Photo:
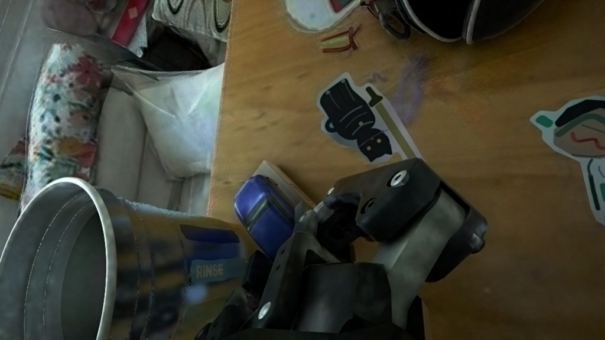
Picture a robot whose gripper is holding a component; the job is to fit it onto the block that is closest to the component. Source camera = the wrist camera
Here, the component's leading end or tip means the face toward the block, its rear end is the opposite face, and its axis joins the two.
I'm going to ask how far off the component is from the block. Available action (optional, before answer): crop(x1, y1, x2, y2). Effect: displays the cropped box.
crop(190, 80, 450, 340)
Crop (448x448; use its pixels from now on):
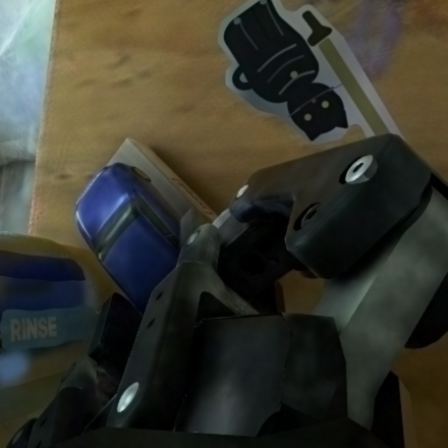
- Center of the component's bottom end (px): (155, 243)
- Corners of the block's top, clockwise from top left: (127, 135), (251, 262), (207, 314), (93, 181)
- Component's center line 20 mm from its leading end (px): (123, 240)
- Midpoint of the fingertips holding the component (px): (173, 273)
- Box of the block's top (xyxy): [93, 135, 251, 314]
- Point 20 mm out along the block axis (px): (133, 211)
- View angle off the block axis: 33°
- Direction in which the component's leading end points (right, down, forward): [0.48, 0.19, 0.86]
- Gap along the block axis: 7 mm
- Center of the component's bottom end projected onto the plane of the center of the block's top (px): (165, 244)
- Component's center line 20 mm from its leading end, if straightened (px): (123, 239)
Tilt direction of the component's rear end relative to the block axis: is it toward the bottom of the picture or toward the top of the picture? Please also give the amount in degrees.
Down, 1°
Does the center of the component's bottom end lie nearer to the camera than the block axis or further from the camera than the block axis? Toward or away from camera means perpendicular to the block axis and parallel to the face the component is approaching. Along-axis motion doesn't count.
Nearer
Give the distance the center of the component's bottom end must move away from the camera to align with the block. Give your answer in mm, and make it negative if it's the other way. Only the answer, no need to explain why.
3
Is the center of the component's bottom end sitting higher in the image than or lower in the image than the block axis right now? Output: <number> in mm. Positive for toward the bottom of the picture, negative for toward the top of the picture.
10
